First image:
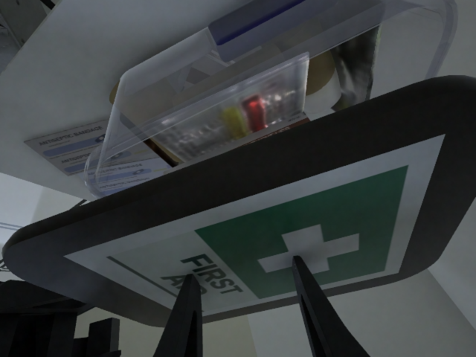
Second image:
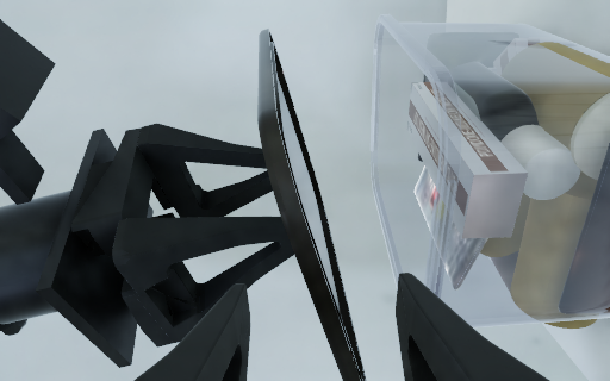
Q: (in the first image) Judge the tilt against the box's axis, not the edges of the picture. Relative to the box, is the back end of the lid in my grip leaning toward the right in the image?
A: No
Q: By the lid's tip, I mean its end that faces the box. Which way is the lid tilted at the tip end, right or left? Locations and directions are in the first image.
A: Right
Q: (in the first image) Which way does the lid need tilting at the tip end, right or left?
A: Left
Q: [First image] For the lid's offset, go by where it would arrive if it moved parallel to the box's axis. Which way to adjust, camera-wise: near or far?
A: Near.
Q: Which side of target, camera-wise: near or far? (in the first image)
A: Far.
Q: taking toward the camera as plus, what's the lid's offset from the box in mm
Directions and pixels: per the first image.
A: -1.3 mm
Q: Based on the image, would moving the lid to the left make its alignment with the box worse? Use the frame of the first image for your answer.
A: Yes
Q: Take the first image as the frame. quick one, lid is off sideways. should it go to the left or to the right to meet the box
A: to the right
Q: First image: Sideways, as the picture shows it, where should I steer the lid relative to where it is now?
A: Further right
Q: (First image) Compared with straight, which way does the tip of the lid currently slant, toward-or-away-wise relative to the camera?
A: Away from the camera
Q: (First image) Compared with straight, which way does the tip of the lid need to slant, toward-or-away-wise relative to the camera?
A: Toward the camera
